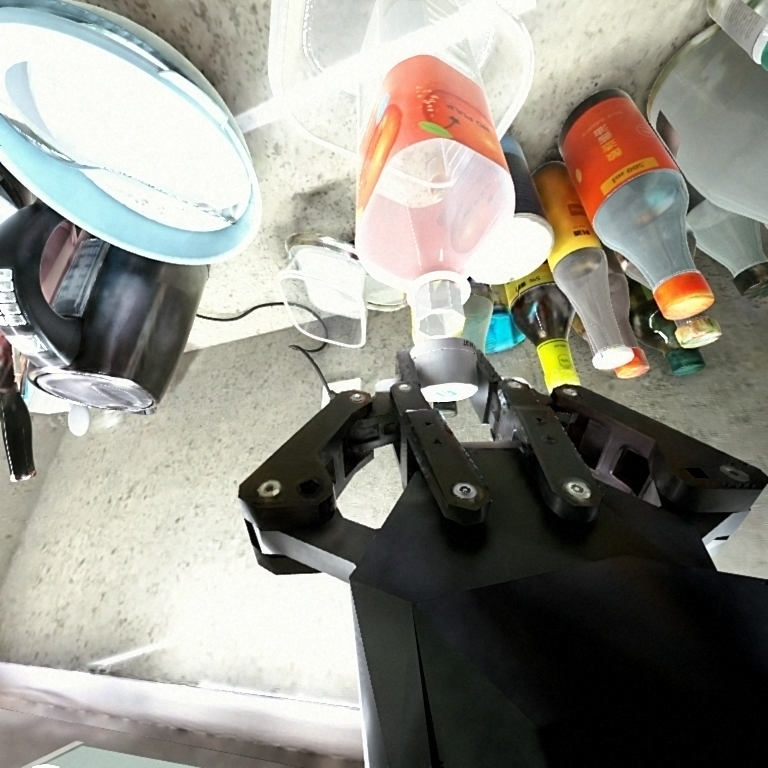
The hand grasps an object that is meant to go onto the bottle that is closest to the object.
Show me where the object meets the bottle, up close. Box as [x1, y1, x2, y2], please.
[380, 280, 530, 430]
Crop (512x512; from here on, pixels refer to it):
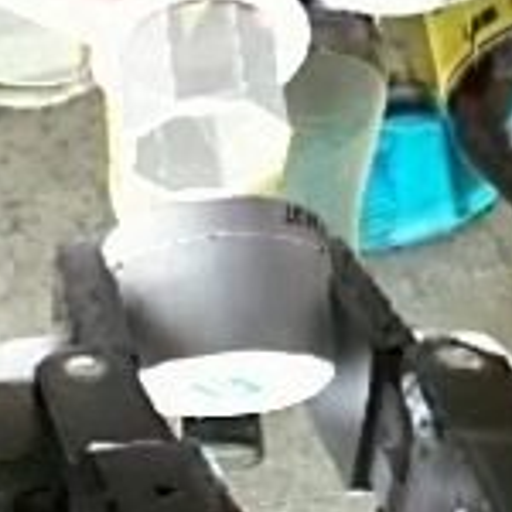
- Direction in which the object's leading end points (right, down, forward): [-0.04, -0.96, 0.29]
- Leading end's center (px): (213, 240)
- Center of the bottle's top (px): (202, 153)
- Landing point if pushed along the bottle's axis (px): (203, 154)
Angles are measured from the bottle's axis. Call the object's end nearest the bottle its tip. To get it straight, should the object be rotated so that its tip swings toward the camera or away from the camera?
Away from the camera
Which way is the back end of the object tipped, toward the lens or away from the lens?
Away from the lens
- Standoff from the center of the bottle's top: 15.0 mm
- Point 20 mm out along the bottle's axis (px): (215, 269)
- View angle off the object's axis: 68 degrees
